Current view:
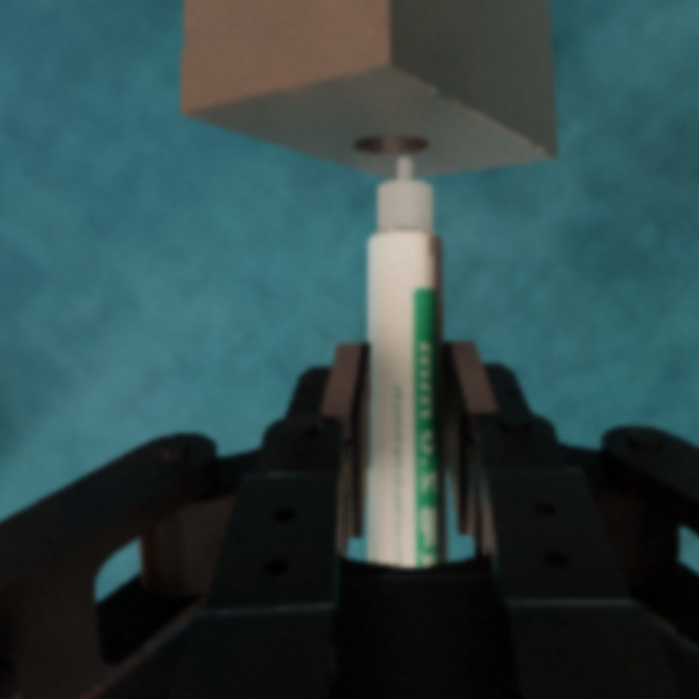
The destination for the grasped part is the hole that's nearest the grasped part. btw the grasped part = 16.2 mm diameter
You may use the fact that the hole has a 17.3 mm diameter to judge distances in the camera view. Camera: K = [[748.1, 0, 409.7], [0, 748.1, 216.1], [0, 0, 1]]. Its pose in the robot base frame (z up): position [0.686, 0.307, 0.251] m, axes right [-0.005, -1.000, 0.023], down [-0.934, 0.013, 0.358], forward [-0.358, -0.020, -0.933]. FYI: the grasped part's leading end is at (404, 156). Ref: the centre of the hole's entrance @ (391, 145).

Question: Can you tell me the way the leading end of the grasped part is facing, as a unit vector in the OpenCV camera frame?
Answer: [-0.01, -0.97, 0.25]
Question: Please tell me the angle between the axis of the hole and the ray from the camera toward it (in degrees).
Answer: 75.6°
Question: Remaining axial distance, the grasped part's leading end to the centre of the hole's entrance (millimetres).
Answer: 3 mm
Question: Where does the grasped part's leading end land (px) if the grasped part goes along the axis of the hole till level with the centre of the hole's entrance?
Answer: (404, 142)
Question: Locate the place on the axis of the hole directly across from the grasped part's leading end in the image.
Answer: (391, 158)
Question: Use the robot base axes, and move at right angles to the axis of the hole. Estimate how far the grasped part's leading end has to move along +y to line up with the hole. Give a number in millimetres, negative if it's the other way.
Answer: 3
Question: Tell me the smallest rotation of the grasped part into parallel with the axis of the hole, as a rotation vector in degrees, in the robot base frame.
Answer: [0, -5, 0]
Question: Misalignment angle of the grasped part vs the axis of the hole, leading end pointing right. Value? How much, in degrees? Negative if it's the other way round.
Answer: 0.4
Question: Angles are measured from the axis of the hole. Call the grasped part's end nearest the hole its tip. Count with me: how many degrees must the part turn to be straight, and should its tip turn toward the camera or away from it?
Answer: 5.3 degrees, toward the camera.
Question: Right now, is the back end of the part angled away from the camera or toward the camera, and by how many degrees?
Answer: Toward the camera, 5.3 degrees
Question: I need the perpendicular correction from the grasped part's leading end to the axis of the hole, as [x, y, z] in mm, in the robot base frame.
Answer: [-1.1, 2.9, -2.0]
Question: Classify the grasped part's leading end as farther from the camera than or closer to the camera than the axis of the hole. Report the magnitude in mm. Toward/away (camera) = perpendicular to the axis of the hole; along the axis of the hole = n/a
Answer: Unclear from this view: probably between 5 mm closer and 8 mm farther. A closer look or another angle would help.
